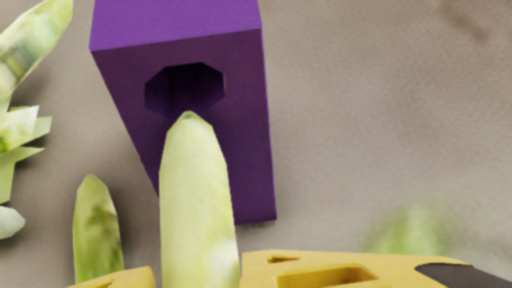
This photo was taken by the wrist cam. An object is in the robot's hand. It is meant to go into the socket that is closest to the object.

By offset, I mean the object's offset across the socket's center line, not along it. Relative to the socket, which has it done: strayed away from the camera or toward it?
away
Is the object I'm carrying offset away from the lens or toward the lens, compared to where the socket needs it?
It's offset away from the lens.
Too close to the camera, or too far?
Too far.
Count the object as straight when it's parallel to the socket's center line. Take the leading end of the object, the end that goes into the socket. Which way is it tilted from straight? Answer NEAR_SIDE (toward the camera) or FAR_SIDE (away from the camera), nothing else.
NEAR_SIDE
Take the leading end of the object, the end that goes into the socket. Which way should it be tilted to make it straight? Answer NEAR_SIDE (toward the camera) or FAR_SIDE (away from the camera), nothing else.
FAR_SIDE
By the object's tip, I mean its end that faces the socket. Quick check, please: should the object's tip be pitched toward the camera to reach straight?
No
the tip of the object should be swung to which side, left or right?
right
